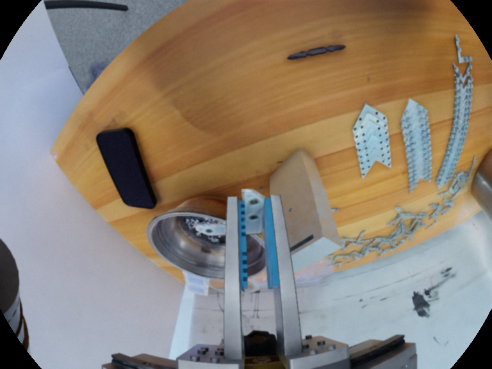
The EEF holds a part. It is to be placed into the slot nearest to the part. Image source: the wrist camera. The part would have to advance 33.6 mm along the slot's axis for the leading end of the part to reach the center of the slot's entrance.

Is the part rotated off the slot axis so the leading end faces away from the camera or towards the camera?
away
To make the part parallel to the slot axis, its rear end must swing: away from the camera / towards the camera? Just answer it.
away
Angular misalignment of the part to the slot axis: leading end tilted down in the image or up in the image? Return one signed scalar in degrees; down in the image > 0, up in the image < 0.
-0.9
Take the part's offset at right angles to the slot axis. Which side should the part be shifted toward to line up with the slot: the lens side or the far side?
the far side
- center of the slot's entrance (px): (294, 247)
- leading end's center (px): (262, 233)
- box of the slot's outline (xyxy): [276, 233, 313, 259]
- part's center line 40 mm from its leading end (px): (216, 210)
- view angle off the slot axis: 50.2°
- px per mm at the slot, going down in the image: 1.2
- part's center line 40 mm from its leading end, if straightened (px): (212, 207)
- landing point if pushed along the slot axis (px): (295, 248)
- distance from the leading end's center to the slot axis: 0.2 cm
